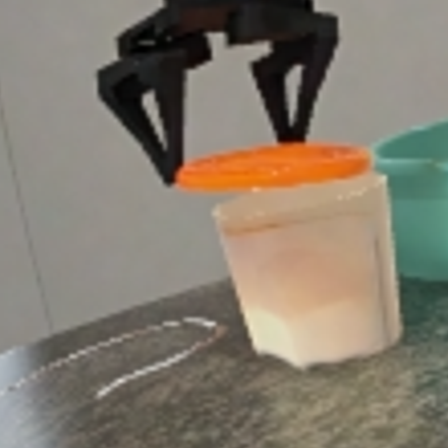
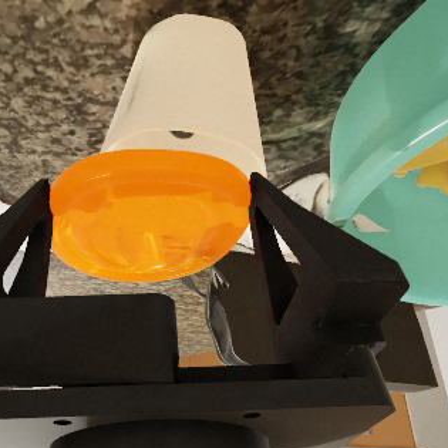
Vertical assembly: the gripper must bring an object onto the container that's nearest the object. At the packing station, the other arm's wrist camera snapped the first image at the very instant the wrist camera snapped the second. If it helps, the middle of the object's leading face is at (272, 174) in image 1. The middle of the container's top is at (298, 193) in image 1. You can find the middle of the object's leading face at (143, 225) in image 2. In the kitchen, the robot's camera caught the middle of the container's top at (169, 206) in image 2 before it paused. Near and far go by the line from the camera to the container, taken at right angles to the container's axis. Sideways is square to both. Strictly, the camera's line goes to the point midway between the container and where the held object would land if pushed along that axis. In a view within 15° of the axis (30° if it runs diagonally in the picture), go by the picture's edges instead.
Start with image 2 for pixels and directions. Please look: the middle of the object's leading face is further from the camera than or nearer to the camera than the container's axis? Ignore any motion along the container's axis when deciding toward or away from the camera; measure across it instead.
Nearer
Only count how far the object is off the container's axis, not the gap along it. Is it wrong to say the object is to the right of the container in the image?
Yes
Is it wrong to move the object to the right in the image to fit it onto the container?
No
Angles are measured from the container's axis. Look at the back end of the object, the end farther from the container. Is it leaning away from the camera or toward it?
Away
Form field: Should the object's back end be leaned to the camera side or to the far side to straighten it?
The back end should be leaned 4° to the camera side.
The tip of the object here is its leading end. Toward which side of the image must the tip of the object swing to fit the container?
Right
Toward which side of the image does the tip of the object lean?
Left
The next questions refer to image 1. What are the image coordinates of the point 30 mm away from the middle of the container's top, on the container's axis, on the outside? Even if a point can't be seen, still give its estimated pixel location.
(291, 144)
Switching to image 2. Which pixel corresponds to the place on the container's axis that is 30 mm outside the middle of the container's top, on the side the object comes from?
(165, 255)
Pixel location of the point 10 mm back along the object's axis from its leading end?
(143, 242)
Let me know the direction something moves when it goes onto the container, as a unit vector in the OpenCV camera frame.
[0.09, -0.86, 0.51]
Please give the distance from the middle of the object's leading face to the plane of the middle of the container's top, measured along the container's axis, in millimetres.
15.8
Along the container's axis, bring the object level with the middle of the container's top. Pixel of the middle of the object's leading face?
(146, 200)
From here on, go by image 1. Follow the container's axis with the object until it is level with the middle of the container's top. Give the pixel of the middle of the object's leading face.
(276, 200)
